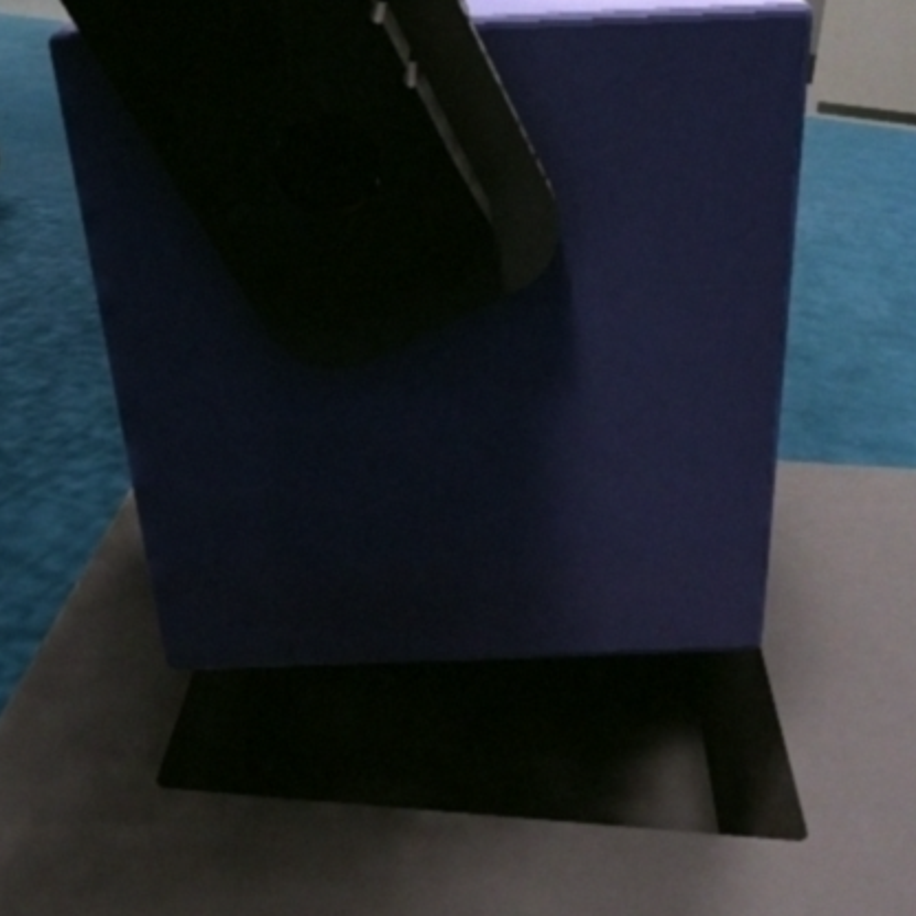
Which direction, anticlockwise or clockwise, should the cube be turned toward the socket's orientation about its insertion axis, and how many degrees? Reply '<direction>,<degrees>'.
clockwise,4

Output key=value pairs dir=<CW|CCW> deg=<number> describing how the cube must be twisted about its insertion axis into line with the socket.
dir=CW deg=4

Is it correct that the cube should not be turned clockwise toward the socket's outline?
No

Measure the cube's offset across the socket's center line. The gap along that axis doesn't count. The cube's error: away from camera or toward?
Away from the camera.

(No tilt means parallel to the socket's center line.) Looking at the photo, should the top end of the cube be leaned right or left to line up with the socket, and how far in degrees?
Right, 5°

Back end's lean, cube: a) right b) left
b

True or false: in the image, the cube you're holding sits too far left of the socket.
True
